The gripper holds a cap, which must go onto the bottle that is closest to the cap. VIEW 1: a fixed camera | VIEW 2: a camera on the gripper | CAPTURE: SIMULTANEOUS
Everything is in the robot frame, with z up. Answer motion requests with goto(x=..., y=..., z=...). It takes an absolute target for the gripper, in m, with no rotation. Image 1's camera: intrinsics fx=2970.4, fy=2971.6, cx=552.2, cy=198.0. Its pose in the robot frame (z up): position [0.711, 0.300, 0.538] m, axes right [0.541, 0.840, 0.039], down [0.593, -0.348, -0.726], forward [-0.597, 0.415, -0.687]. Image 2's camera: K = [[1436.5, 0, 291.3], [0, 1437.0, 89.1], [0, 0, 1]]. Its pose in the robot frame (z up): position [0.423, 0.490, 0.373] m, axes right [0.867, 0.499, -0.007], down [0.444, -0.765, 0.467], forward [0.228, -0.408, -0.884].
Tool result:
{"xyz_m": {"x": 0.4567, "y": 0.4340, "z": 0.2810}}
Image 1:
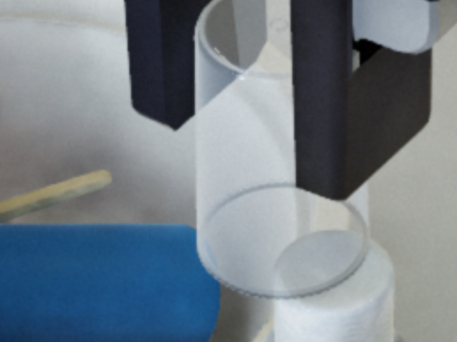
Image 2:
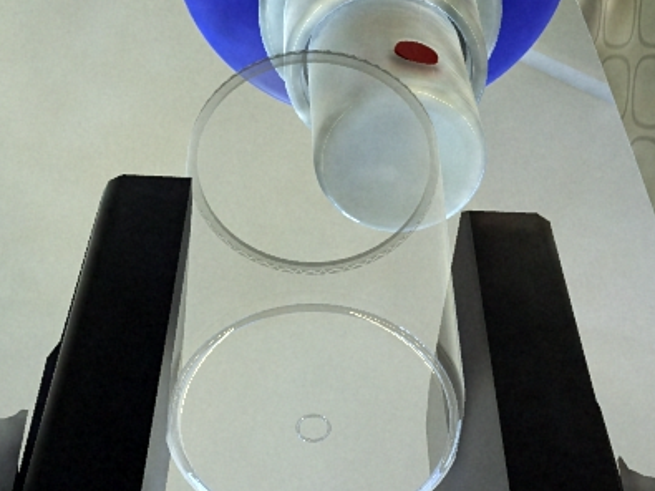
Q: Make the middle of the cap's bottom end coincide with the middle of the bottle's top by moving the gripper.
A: goto(x=0.4640, y=0.4376, z=0.2801)
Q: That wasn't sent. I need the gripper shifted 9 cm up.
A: goto(x=0.4567, y=0.4340, z=0.3710)
